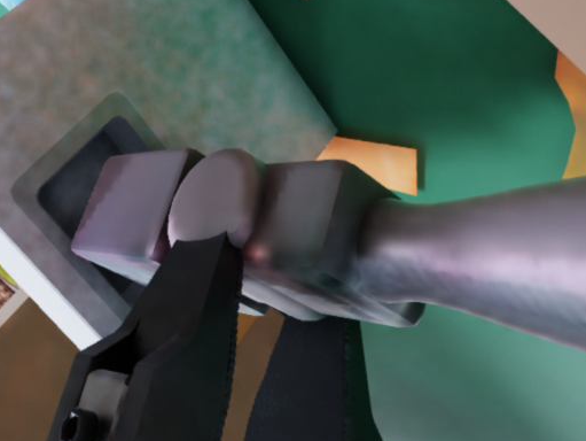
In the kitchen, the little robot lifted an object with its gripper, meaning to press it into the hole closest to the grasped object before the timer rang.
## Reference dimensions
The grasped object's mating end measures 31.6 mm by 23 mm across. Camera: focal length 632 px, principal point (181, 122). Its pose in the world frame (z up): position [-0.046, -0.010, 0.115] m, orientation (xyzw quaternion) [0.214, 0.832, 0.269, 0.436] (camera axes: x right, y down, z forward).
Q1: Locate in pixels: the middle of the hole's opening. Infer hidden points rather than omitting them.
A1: (128, 211)
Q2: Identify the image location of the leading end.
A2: (140, 228)
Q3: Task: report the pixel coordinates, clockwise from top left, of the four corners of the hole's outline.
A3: (31, 195), (119, 111), (211, 225), (137, 315)
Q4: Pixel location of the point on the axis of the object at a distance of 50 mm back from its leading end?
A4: (303, 238)
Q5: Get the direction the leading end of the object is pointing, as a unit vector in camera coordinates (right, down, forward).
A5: [-0.60, 0.10, 0.80]
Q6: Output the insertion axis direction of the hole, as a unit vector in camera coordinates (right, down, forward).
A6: [-0.53, 0.12, 0.84]
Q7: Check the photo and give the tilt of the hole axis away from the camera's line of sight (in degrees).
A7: 27 deg
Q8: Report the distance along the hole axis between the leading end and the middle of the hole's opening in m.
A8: 0.001 m
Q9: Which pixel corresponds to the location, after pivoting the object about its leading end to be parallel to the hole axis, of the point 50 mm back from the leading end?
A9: (285, 234)
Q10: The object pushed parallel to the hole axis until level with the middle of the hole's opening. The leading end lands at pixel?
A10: (138, 228)
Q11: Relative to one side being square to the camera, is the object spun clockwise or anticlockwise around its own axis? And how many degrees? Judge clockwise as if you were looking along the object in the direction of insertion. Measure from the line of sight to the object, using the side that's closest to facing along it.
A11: Clockwise, 20 deg
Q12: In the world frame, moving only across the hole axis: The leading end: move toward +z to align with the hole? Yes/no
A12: No
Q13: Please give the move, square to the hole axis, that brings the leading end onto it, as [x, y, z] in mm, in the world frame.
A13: [0.0, -4.6, -0.9]
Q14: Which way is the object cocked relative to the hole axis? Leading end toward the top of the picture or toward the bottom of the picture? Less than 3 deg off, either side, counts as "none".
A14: none
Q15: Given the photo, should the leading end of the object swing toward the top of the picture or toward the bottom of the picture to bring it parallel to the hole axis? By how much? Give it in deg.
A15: Down, 1 deg
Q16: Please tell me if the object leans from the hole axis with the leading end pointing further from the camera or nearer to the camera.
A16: Nearer
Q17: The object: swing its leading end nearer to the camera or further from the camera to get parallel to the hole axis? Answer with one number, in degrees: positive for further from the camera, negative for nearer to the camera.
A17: 5
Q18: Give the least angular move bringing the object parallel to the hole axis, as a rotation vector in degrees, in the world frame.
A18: [0, 3, 4]
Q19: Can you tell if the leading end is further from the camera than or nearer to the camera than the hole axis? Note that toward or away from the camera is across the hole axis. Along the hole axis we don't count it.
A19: Further
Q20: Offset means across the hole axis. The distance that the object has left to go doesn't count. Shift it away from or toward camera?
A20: Toward
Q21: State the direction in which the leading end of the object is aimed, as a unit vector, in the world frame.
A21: [1.00, -0.06, 0.05]
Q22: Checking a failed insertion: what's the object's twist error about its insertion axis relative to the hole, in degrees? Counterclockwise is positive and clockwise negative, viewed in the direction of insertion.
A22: 22°
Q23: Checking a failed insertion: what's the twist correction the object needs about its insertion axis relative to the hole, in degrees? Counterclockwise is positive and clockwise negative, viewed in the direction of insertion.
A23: -22°
